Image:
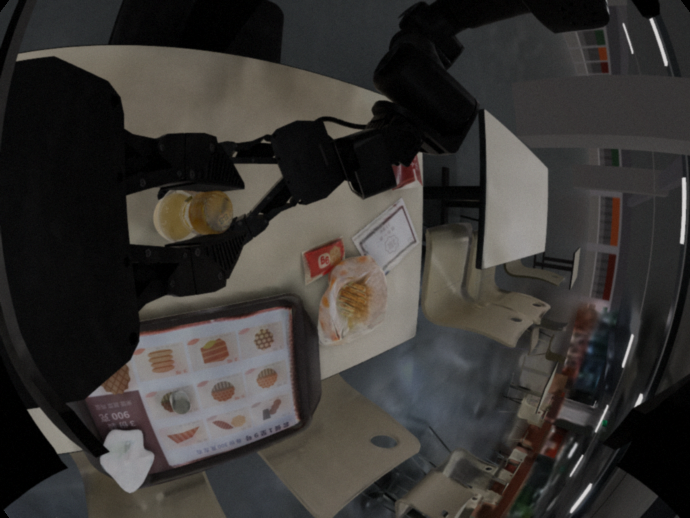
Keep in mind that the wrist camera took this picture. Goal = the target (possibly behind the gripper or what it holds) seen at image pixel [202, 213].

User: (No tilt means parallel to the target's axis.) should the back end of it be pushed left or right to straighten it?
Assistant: left
